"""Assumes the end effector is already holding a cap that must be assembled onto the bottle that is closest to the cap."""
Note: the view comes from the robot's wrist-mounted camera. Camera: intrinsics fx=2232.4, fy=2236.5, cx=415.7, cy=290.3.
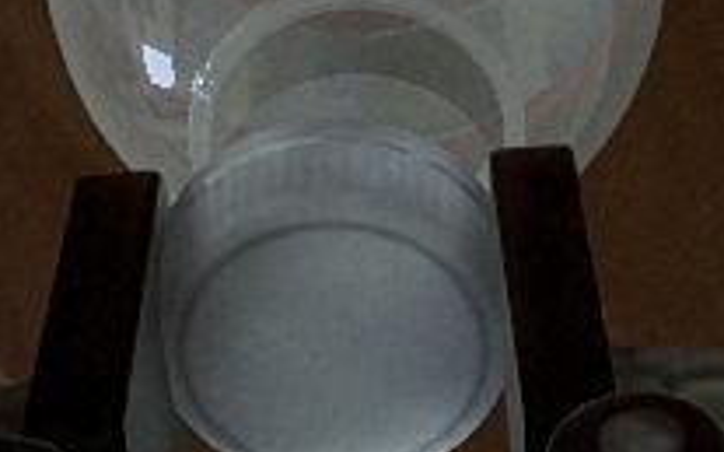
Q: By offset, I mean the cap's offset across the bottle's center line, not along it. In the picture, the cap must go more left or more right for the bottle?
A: More right

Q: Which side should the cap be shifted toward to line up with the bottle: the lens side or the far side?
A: the lens side

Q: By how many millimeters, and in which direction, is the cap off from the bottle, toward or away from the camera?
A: 2.0 mm away from the camera
